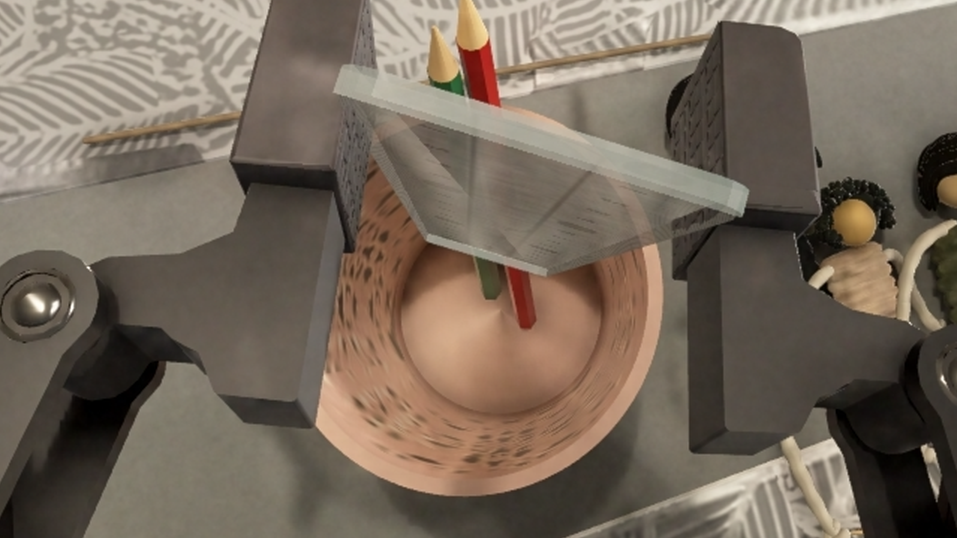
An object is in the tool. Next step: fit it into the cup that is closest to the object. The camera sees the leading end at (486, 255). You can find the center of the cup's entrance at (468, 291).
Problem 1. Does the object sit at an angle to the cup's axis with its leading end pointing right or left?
left
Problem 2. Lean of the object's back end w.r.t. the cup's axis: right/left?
right
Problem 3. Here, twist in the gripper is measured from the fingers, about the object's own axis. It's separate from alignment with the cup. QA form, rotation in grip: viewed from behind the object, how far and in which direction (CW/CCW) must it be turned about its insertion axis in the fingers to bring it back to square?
12° CCW
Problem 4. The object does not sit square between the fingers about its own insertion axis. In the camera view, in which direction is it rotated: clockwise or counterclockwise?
Clockwise
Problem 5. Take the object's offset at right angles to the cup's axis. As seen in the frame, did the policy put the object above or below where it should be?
Above
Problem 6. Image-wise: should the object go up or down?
Down
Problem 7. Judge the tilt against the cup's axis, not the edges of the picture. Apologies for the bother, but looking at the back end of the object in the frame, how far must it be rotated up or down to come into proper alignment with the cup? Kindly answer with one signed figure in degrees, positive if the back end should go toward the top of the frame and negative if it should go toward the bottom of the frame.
+3°
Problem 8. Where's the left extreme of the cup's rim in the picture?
(287, 291)
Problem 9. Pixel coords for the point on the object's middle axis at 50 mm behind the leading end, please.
(493, 243)
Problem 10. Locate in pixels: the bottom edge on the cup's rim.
(464, 480)
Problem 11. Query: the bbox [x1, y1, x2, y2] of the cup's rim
[287, 119, 648, 480]
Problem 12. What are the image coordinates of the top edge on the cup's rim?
(472, 115)
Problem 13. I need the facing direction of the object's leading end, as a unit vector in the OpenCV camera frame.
[-0.11, 0.16, 0.98]
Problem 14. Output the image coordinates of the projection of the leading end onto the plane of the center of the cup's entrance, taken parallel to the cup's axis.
(487, 256)
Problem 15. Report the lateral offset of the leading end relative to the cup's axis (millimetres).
9.4 mm
